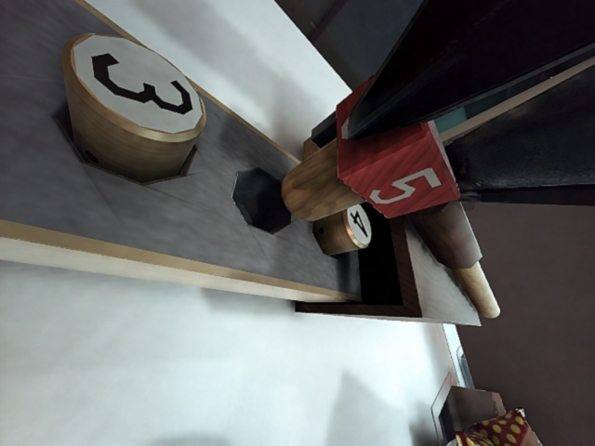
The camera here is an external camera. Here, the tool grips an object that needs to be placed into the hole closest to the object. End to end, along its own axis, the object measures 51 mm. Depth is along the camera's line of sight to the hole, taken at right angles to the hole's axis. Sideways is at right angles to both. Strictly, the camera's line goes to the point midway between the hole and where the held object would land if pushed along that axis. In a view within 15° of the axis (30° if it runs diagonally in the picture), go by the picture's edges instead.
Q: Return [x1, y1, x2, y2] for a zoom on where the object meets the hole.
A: [160, 0, 500, 340]
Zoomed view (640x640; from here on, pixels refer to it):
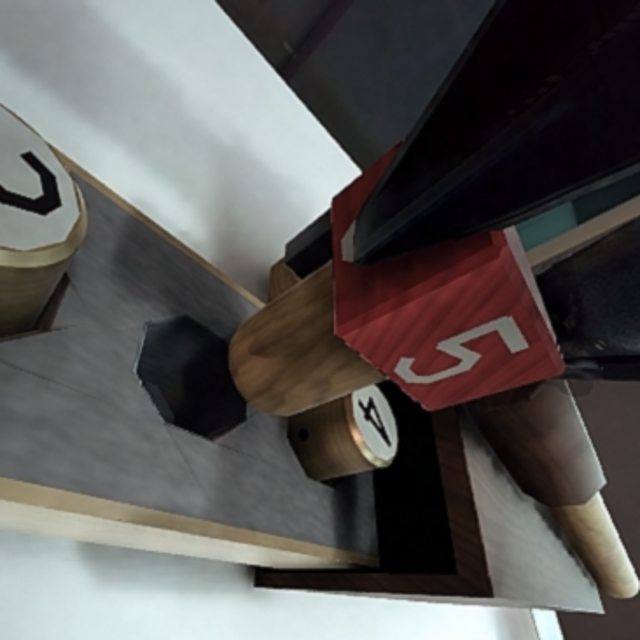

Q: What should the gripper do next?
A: Move the object 6.7 mm toward the top of the picture and 11.0 mm nearer to the camera. Then slide it straight in.
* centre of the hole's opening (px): [199, 374]
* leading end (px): [262, 371]
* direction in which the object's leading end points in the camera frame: [-0.69, 0.27, 0.67]
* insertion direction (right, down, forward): [-0.69, 0.28, 0.67]
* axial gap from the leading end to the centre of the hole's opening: 7.4 mm
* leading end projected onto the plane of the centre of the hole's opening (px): [241, 382]
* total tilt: 0.6°
